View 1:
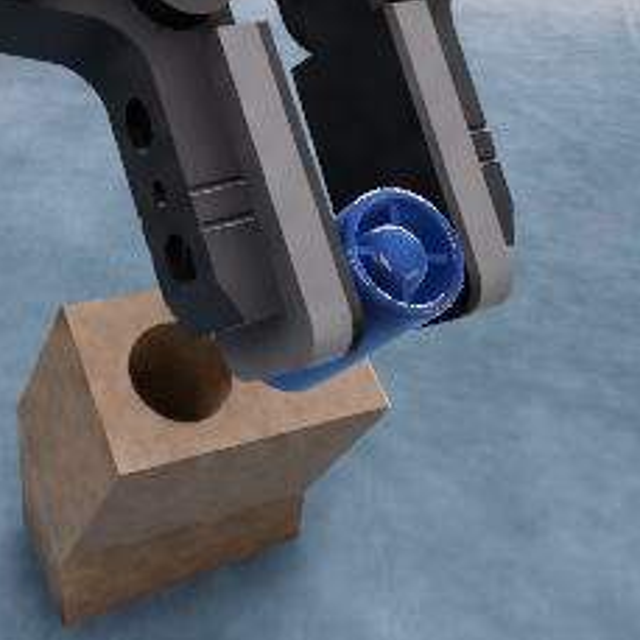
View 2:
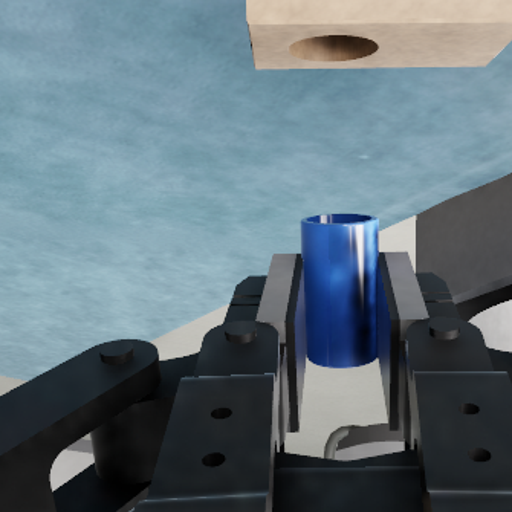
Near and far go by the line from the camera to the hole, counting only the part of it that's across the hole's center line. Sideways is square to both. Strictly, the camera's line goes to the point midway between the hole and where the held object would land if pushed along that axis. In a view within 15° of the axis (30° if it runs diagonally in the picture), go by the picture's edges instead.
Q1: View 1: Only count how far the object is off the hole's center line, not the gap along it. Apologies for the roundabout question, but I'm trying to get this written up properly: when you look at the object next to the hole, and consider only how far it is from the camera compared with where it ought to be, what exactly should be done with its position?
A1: Move it farther from the camera
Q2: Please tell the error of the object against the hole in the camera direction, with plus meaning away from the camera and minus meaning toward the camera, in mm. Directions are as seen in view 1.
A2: -5.7 mm
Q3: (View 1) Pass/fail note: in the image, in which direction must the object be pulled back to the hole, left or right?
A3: Left
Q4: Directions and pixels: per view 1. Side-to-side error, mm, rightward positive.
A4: 9.1 mm
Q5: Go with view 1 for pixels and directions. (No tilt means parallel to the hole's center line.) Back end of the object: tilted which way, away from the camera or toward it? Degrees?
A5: Toward the camera, 7°
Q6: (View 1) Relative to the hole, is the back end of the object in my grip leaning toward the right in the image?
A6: Yes
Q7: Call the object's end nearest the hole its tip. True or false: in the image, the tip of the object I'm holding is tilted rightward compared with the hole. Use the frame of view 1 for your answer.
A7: False
